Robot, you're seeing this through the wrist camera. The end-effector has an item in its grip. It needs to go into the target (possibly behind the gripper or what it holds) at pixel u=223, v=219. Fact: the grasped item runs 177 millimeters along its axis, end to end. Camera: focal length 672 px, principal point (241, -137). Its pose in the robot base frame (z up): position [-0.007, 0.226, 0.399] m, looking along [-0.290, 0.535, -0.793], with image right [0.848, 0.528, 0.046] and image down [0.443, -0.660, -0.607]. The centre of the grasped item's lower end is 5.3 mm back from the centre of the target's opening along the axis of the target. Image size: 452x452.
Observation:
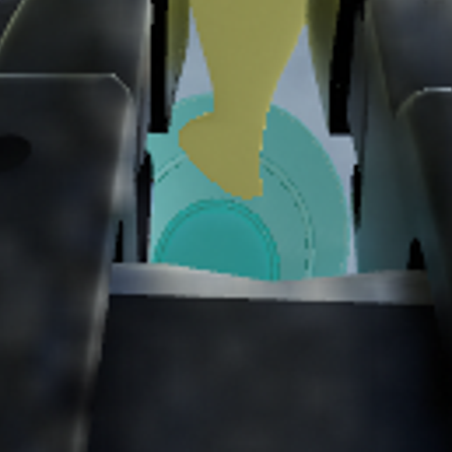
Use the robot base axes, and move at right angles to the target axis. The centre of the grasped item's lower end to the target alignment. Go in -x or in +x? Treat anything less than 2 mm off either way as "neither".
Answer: -x
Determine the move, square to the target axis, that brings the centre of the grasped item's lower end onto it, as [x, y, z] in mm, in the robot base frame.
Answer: [-2.9, -8.5, 0.0]
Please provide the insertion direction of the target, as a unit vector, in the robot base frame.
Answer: [0.00, 0.00, -1.00]
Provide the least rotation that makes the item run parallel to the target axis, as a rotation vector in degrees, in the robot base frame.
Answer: [0, 1, 0]
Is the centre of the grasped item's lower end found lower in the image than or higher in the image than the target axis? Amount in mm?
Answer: 6 mm higher
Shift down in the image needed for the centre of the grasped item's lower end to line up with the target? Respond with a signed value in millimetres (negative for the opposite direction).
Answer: 6
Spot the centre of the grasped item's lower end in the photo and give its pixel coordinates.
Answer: (244, 197)
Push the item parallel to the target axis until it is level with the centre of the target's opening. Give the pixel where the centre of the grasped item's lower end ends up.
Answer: (243, 200)
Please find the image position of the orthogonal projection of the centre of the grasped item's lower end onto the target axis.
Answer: (223, 216)
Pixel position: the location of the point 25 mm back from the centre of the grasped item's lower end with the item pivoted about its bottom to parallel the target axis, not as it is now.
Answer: (248, 180)
